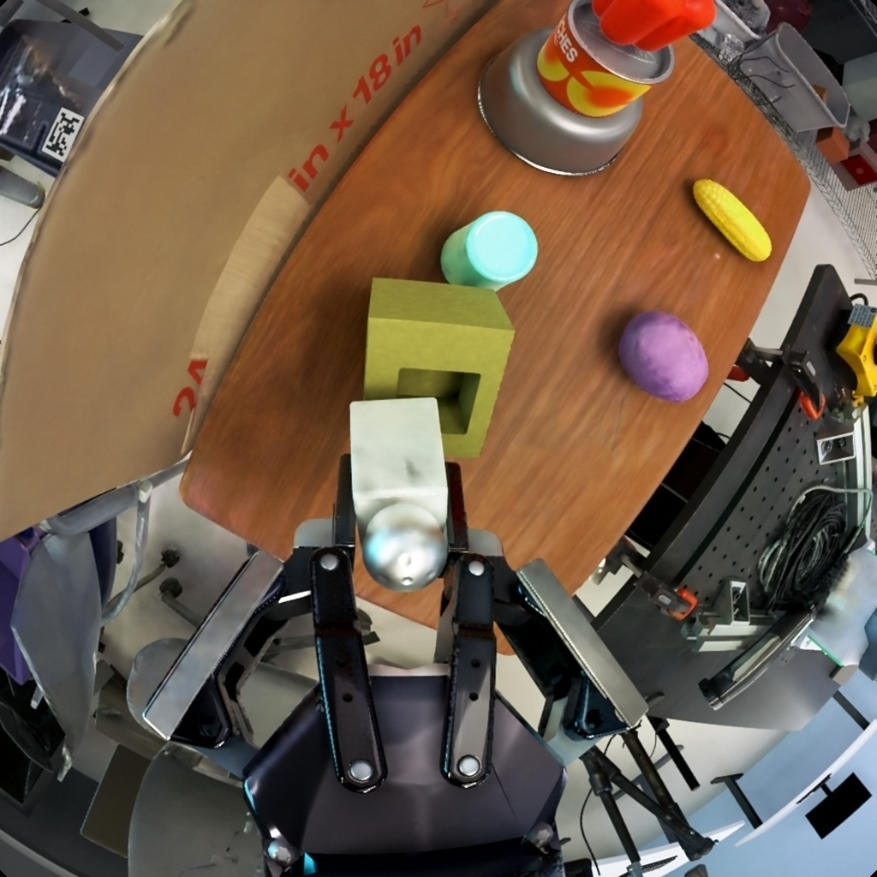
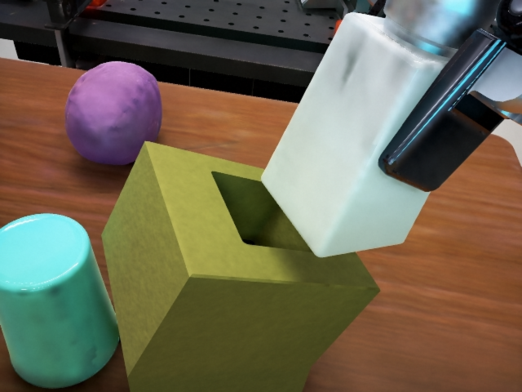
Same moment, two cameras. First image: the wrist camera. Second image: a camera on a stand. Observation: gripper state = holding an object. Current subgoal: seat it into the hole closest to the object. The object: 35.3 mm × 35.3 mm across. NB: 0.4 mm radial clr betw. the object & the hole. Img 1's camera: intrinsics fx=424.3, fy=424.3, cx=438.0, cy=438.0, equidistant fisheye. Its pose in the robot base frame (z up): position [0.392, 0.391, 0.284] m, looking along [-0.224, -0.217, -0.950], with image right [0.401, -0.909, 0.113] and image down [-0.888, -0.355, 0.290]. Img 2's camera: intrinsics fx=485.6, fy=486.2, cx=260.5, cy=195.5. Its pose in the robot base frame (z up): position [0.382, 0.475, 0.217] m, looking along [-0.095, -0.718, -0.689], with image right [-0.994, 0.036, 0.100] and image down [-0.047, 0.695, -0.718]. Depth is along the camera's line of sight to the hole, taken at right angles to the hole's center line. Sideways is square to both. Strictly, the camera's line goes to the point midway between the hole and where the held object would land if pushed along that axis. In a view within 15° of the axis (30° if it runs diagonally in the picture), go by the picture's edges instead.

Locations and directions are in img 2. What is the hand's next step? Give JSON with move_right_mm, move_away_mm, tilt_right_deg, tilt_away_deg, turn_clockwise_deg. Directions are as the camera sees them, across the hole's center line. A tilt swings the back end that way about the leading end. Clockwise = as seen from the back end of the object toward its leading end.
{"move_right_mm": -16.4, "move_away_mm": 9.2, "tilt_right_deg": 8, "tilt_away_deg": 8, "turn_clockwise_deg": 7}

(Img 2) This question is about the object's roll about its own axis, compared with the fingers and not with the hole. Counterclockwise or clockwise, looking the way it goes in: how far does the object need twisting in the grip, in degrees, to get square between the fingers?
clockwise, 9 degrees

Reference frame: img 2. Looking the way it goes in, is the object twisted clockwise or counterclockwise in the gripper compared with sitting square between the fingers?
It's twisted counterclockwise in the gripper.

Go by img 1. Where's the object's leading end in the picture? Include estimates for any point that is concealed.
(395, 435)

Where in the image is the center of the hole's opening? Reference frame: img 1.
(435, 403)

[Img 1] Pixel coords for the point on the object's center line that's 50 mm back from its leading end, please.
(401, 513)

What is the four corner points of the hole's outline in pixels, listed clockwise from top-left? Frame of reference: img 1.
(399, 367), (481, 373), (466, 434), (392, 431)

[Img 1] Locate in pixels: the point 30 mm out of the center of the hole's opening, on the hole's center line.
(441, 449)

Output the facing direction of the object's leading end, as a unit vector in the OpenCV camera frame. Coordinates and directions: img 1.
[-0.12, -0.52, 0.85]

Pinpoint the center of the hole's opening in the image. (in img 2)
(269, 212)

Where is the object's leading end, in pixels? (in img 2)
(330, 211)

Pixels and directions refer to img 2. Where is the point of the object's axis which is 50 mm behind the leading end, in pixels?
(407, 65)

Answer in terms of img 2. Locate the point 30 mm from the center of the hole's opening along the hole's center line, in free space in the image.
(314, 143)

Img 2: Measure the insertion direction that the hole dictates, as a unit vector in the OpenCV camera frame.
[-0.48, 0.74, 0.47]

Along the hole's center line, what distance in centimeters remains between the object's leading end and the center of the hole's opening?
1.8 cm

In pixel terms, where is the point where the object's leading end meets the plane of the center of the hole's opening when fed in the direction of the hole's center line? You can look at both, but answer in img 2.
(300, 251)

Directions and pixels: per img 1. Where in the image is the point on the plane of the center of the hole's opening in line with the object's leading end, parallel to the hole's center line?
(394, 409)
